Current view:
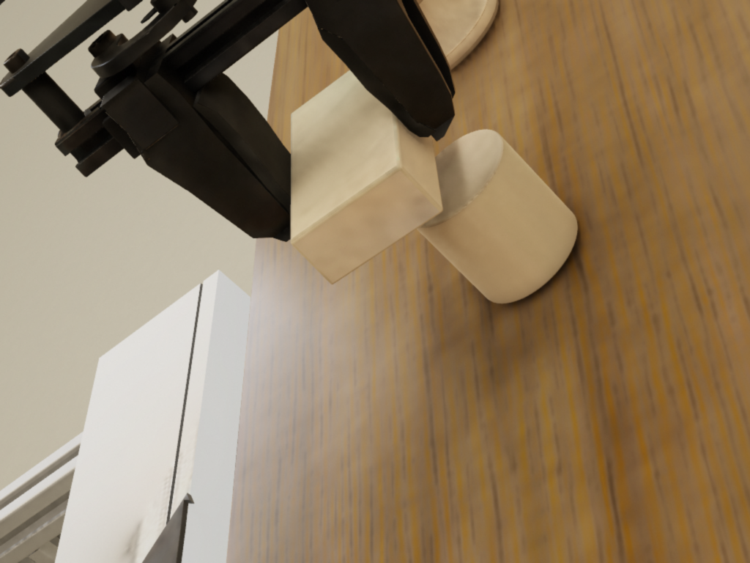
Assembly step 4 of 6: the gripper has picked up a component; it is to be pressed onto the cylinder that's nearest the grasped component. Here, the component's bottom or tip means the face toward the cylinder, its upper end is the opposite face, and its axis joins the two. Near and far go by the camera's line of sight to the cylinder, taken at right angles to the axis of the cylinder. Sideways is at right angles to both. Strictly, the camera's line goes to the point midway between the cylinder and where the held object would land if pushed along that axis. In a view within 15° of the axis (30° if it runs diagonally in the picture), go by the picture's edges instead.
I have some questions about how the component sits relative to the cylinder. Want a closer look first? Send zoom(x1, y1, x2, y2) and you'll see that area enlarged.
zoom(230, 20, 570, 360)
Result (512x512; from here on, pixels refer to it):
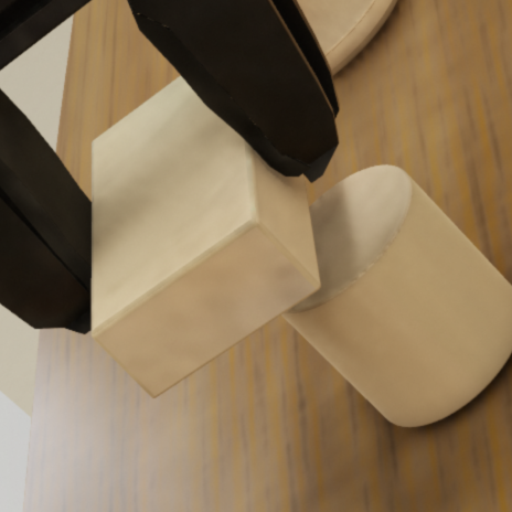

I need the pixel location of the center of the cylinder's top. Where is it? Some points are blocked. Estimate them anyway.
(336, 236)

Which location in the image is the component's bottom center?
(227, 240)

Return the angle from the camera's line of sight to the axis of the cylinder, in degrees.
63.5°

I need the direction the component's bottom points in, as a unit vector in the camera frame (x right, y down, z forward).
[0.62, 0.64, 0.45]

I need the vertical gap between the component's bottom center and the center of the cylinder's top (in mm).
14.2 mm

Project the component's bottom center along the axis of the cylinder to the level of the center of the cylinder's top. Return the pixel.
(286, 298)

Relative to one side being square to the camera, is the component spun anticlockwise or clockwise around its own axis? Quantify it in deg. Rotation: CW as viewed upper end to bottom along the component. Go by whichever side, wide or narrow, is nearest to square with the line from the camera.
clockwise, 17.4°
